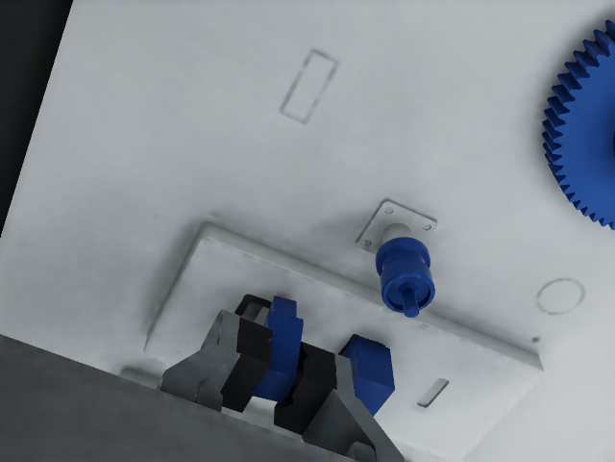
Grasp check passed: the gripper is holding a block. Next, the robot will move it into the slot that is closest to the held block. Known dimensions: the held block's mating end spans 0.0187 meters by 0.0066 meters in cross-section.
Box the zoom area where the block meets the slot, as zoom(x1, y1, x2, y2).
zoom(190, 252, 400, 462)
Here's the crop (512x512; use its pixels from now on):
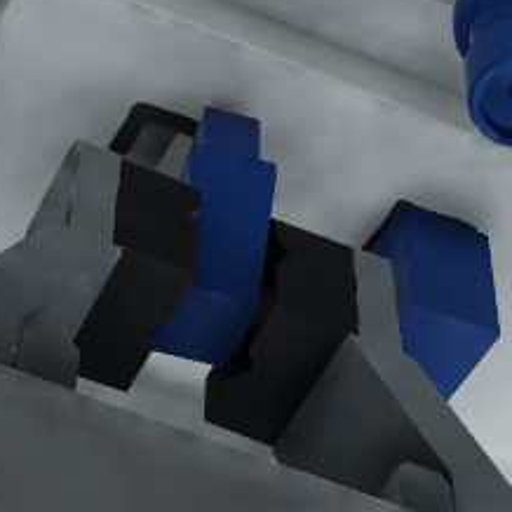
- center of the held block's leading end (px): (209, 174)
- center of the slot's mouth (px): (142, 185)
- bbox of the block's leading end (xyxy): [161, 105, 260, 240]
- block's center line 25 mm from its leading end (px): (203, 316)
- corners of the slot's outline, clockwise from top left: (147, 119), (204, 141), (138, 246), (83, 226)
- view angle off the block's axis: 37°
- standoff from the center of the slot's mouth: 4.1 mm
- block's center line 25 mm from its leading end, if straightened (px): (199, 333)
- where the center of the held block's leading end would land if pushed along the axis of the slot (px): (211, 151)
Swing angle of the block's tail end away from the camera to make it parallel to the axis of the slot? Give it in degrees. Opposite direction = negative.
6
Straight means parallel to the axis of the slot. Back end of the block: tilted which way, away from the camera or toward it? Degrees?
Toward the camera, 6°
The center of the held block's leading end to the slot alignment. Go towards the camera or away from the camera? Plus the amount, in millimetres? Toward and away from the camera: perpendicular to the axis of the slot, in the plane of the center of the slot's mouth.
away, 6.3 mm
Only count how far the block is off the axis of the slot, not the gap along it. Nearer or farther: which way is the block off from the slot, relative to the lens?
Nearer
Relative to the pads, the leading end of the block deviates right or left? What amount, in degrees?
0°
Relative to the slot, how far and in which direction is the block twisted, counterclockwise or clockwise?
It's twisted 9° counterclockwise.
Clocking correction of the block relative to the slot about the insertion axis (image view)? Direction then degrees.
CW 9 deg
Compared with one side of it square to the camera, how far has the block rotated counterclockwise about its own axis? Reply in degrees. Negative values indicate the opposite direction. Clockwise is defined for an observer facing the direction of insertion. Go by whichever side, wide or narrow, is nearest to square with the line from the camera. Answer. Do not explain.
-15
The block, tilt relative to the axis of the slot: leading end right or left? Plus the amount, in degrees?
0°
